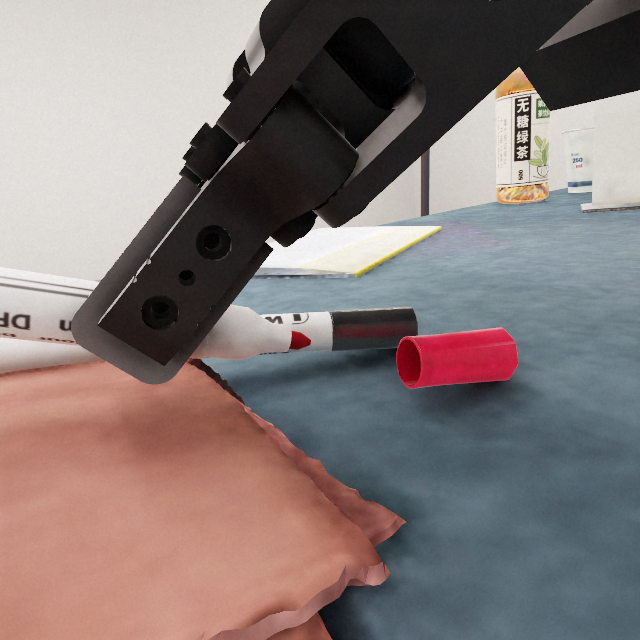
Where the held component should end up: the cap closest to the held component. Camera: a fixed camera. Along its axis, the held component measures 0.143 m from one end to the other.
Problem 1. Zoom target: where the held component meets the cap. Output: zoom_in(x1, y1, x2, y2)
zoom_in(230, 160, 520, 450)
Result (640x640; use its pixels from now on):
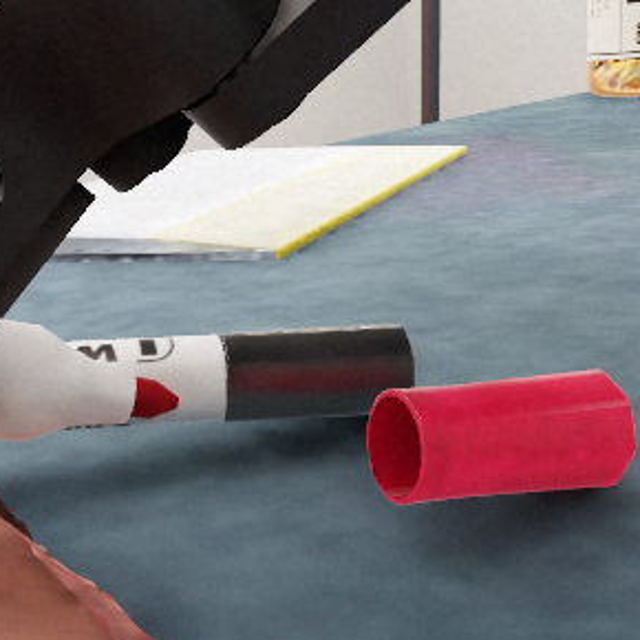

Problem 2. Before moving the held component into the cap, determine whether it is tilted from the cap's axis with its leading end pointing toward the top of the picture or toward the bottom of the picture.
down

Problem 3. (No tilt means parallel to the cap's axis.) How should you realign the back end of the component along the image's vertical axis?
Tilt it down

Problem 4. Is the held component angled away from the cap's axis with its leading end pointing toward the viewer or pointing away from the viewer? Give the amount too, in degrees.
away, 3.4°

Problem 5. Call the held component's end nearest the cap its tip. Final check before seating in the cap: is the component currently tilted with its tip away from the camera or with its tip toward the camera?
It is tilted with its tip 3.4° away from the camera.

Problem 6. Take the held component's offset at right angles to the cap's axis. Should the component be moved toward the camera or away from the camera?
away from the camera

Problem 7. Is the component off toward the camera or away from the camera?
toward the camera

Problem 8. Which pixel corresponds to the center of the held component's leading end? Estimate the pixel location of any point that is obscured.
(176, 402)

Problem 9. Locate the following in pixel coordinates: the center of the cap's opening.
(393, 446)

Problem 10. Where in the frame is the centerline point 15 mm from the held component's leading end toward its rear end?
(48, 385)

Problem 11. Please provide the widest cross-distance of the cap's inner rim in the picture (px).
104 px

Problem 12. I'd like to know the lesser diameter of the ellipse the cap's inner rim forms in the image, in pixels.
51 px

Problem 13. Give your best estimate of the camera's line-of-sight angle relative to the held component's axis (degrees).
70.1°

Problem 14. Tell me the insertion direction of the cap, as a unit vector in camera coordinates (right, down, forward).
[0.95, -0.05, 0.32]

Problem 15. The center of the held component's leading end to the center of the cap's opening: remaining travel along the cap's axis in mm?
29 mm

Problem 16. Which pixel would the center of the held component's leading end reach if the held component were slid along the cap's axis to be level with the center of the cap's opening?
(400, 386)

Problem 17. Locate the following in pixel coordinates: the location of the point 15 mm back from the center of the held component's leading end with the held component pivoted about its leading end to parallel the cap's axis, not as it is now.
(46, 411)

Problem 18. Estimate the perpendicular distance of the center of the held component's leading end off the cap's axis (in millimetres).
8 mm
